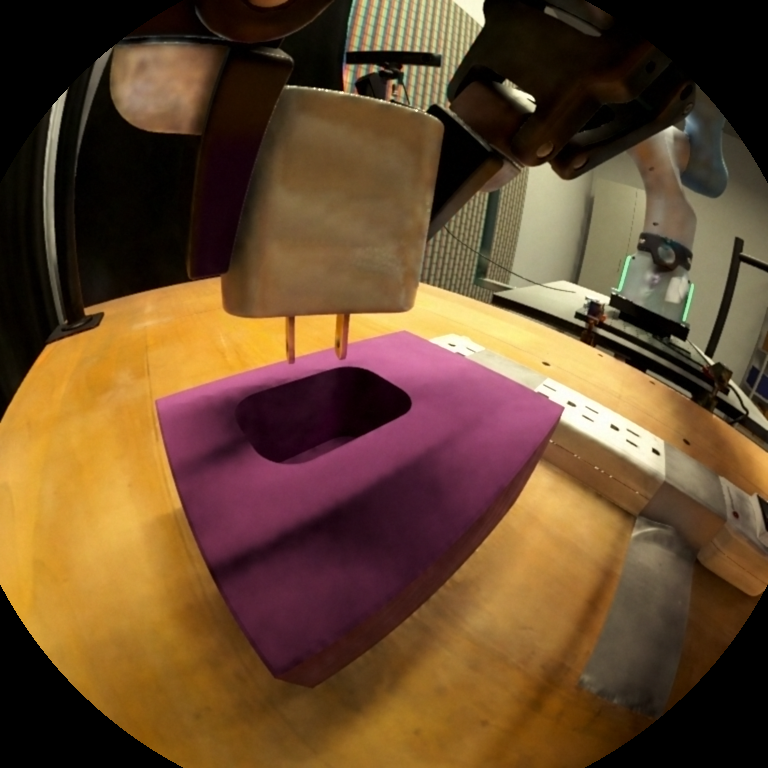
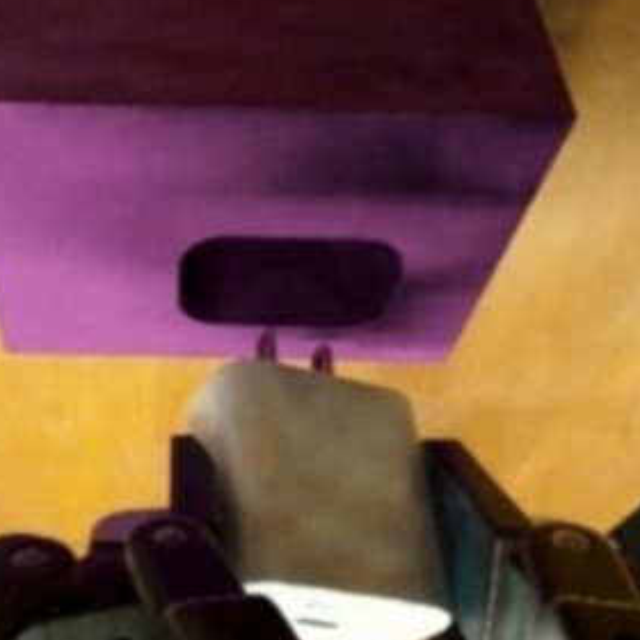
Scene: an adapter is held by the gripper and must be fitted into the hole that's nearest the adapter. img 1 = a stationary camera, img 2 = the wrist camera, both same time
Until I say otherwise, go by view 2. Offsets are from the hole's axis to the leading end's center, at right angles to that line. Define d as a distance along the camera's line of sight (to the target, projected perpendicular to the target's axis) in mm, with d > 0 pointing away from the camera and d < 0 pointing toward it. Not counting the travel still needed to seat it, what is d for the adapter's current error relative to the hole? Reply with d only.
3
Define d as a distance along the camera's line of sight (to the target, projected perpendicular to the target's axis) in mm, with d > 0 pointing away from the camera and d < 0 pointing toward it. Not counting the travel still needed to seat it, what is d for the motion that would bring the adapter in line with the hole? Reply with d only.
-3
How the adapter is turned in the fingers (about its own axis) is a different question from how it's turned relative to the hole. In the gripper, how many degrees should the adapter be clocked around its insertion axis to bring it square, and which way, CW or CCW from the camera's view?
20° CCW
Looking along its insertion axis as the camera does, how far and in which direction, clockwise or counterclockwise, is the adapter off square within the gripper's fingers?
It's 20° clockwise off square in the fingers.
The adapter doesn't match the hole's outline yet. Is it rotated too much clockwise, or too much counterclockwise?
It's rotated too much clockwise.
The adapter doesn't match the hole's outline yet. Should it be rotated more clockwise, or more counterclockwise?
It should be rotated more counterclockwise.
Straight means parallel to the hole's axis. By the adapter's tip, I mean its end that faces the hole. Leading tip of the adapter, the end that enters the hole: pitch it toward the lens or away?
Toward the lens
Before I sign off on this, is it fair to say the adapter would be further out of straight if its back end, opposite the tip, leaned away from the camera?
No
